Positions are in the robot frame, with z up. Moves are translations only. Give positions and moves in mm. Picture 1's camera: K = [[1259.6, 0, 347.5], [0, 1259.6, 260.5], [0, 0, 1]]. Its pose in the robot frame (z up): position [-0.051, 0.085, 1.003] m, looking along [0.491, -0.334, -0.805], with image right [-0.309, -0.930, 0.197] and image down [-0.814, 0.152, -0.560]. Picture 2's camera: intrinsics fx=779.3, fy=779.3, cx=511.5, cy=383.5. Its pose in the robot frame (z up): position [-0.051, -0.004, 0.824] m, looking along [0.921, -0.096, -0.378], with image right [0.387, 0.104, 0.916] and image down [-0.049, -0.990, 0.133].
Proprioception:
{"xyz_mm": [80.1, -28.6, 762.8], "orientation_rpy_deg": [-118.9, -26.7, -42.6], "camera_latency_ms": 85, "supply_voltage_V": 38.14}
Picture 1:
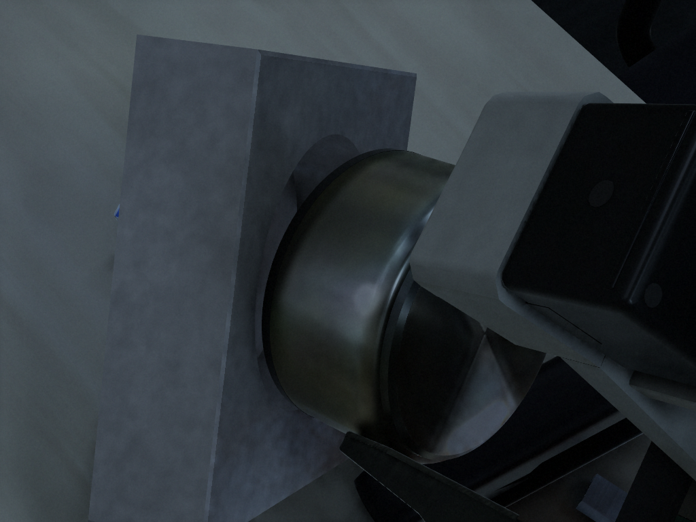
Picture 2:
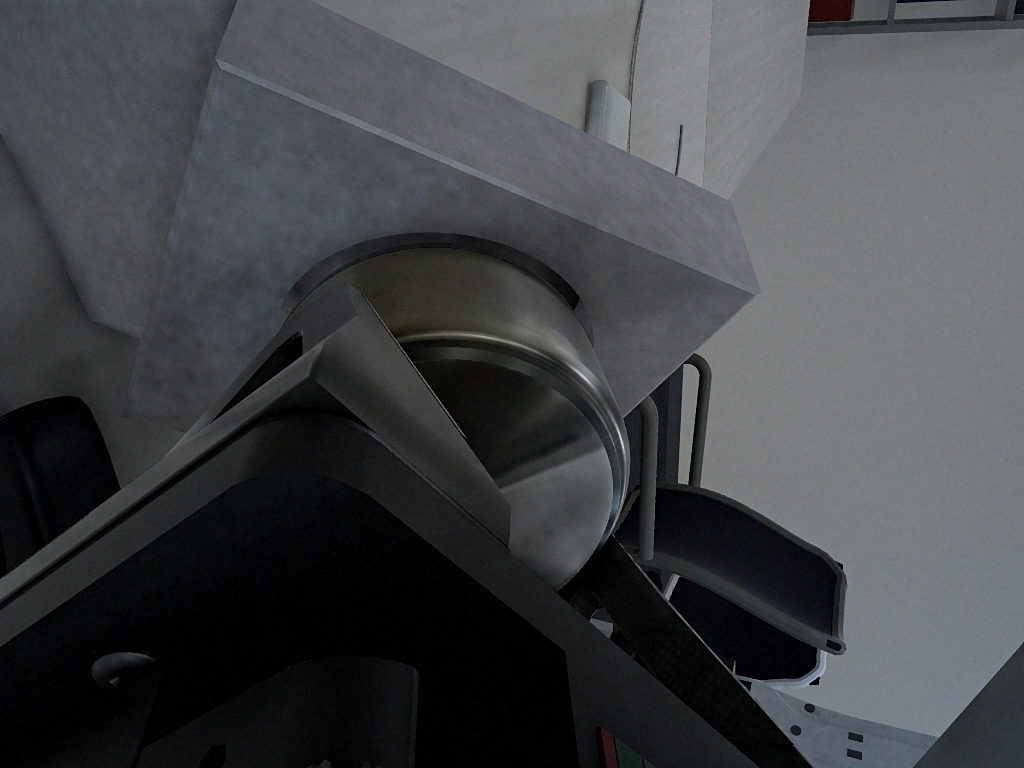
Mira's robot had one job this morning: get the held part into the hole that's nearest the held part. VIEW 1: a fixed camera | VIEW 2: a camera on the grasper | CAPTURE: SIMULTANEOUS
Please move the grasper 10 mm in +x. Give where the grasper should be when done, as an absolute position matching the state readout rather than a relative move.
[90.1, -28.6, 762.8]
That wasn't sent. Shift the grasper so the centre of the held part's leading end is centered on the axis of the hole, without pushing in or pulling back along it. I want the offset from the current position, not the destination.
[0.8, -0.8, -0.3]
